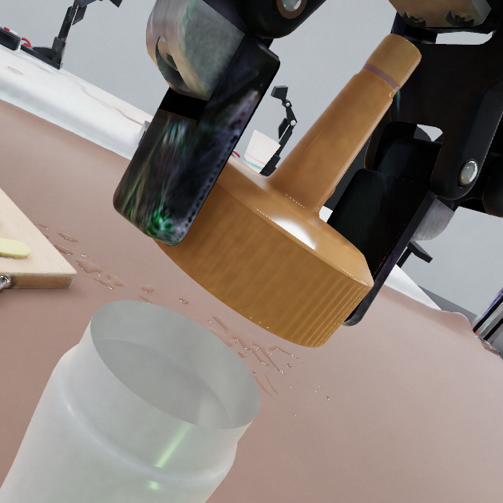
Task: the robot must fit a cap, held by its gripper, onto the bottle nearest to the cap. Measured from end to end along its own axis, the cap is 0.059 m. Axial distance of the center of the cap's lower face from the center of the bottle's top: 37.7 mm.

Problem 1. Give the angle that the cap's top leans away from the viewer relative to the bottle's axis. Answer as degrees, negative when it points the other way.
+5.3
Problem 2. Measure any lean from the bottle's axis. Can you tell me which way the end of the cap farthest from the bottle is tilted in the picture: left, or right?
Right
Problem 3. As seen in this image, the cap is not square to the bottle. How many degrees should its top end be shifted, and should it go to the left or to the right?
4.9 degrees, to the left
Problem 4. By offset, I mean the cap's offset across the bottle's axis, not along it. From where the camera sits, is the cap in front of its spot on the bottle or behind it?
behind
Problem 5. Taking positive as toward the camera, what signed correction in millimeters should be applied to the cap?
+6.1 mm
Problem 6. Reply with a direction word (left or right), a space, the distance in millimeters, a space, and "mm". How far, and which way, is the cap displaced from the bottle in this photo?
right 0.8 mm
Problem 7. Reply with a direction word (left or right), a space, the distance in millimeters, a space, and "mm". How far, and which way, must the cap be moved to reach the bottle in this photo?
left 0.8 mm
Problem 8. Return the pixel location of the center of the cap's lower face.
(234, 273)
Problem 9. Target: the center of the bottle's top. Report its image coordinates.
(155, 396)
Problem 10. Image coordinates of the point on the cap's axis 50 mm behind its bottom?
(375, 85)
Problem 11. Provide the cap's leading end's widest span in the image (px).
226 px
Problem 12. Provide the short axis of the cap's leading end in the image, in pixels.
51 px
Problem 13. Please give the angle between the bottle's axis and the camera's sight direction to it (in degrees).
56.3°
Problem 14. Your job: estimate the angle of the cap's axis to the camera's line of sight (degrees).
77.3°
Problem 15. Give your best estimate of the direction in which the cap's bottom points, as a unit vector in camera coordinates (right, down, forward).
[-0.55, 0.76, 0.33]
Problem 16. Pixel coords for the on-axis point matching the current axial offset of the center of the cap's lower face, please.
(227, 279)
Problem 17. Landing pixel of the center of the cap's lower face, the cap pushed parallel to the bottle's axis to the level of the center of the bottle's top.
(164, 387)
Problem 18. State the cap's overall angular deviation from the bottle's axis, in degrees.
7.2°
